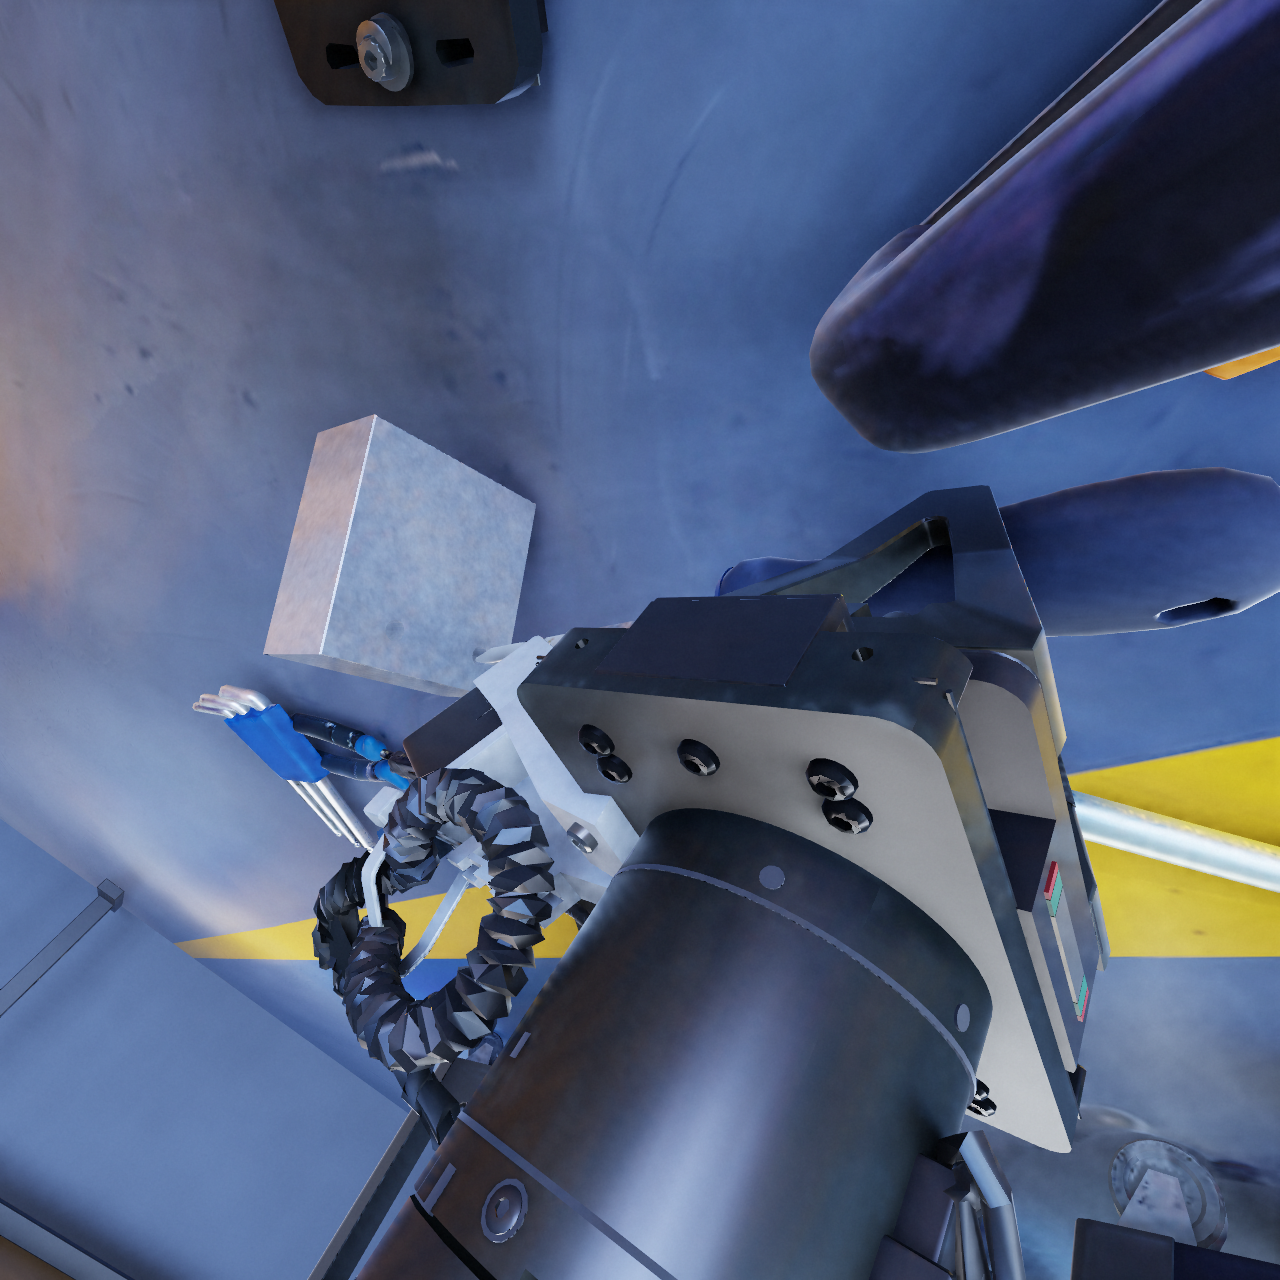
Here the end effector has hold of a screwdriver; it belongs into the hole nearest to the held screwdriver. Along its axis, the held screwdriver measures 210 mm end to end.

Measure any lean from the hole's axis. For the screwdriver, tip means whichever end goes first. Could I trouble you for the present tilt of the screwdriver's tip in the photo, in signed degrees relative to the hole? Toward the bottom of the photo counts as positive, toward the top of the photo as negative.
+7°

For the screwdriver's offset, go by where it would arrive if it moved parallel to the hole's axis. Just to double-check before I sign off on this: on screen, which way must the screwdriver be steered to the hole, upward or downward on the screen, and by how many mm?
Upward, 1.2 mm

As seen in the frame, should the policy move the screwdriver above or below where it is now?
Above

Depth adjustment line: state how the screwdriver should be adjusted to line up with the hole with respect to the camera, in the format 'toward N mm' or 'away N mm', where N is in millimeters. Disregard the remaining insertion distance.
away 8.0 mm

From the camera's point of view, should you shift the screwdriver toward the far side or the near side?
The far side

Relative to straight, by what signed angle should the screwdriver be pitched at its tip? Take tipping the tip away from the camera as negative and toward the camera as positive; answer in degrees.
-3°

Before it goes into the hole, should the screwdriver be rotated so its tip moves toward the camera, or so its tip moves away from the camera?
It should be rotated so its tip moves away from the camera.

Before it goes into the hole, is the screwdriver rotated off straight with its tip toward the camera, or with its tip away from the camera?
It's rotated with its tip toward the camera.
